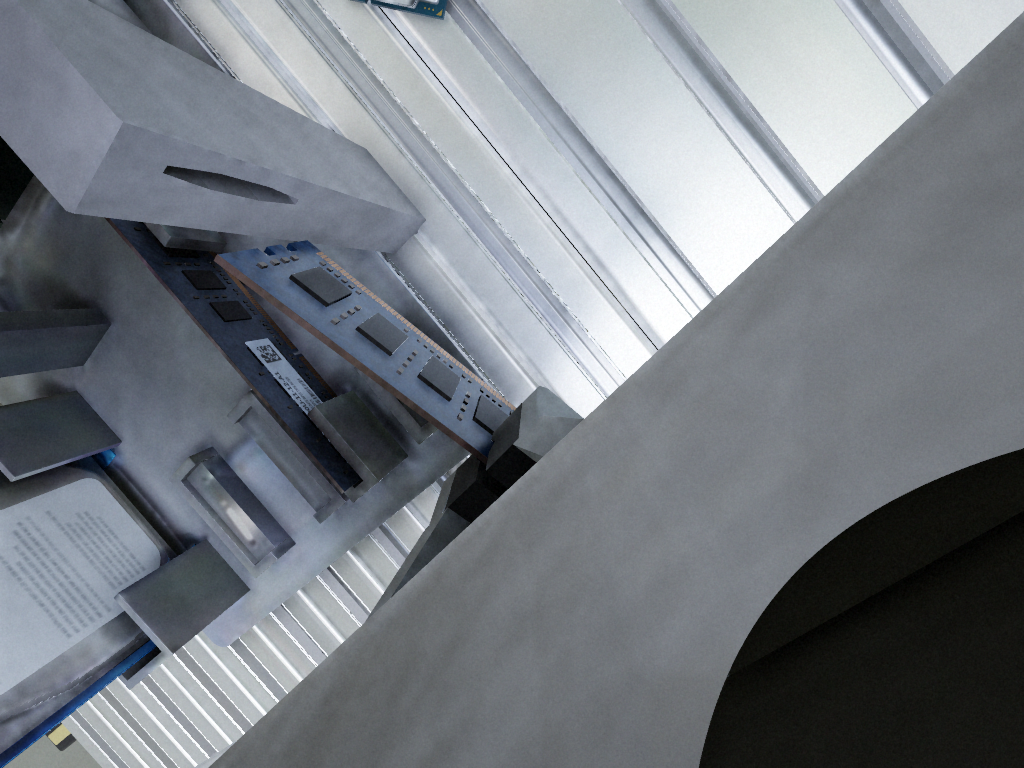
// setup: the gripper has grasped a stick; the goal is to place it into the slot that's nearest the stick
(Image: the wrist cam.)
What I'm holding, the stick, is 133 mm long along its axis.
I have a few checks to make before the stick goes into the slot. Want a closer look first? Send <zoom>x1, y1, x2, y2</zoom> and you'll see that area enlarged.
<zoom>60, 90, 670, 700</zoom>
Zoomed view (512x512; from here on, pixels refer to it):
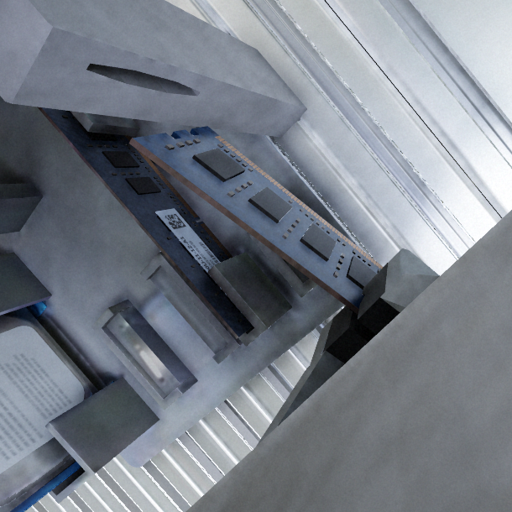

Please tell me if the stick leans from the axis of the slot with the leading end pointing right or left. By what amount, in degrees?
12° left

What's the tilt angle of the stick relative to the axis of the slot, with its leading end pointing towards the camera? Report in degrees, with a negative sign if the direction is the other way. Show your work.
If it were straight, the stick would be seen about 61° from end-on
It's seen about 70° from end-on
Its tail end leans 70 - 61 = 9° farther from the camera, so its leading end points closer to the camera
=> 9
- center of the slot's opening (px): (153, 82)
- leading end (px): (174, 133)
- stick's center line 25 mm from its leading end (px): (262, 201)
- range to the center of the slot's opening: 10.7 cm
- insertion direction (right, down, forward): [-0.65, -0.76, -0.03]
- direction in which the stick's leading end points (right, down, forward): [-0.76, -0.62, -0.21]
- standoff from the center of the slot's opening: 12.1 mm
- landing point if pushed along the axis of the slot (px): (140, 93)
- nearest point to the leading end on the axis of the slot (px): (187, 122)
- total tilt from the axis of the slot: 15°
